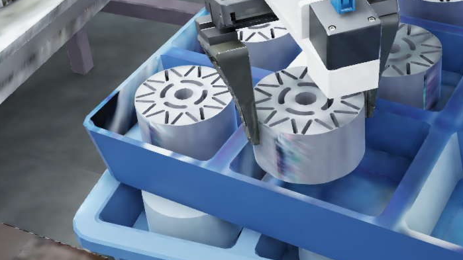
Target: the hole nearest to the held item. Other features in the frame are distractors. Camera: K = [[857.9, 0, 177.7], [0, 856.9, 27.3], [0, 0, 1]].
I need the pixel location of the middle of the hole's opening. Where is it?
(331, 146)
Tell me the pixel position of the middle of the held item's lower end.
(308, 146)
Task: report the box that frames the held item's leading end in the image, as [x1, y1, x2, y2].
[253, 113, 365, 184]
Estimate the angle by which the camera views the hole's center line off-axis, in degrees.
50°
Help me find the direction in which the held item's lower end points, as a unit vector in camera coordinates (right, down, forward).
[0.12, 0.85, 0.52]
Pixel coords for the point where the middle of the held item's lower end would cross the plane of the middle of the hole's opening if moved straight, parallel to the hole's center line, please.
(308, 151)
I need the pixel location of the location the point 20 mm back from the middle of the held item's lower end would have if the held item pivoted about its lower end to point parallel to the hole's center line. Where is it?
(307, 123)
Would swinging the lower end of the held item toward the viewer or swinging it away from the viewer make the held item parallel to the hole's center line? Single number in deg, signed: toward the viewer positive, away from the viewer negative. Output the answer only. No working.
0
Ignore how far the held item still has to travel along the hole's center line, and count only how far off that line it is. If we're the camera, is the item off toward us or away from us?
toward us
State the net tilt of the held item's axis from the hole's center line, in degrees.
1°
